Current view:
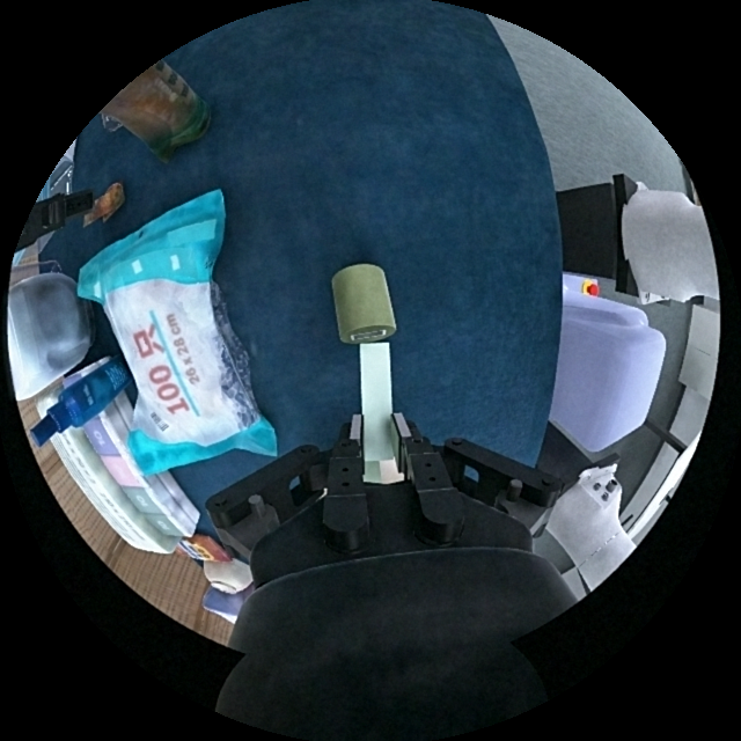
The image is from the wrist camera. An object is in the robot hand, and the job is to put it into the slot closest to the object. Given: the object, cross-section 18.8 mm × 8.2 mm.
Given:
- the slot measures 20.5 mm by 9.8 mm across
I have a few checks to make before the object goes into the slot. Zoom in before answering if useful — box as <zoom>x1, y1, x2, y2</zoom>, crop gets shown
<zoom>290, 320, 430, 460</zoom>
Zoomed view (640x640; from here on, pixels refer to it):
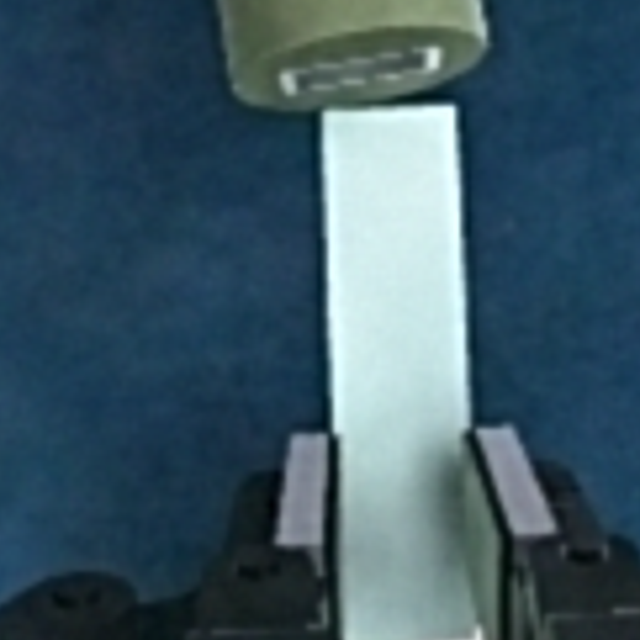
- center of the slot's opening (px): [361, 70]
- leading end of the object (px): [387, 115]
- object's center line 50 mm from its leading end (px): [401, 460]
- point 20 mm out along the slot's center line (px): [384, 198]
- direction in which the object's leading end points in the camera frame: [-0.04, -0.99, 0.14]
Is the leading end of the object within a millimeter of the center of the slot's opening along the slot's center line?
no
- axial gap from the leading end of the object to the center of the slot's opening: 8.6 mm
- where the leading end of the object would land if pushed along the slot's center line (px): [377, 60]
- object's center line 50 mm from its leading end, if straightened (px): [449, 455]
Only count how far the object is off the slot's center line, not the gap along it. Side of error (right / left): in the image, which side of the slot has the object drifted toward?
Right
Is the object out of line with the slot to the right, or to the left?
right
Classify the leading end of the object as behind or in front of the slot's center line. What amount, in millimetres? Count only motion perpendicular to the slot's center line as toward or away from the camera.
Unclear from this view: probably between 11.0 mm in front and 2.0 mm behind. I'd look again from closer, or from another side.
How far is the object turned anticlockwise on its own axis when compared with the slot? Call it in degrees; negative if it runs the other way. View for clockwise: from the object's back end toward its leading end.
-2
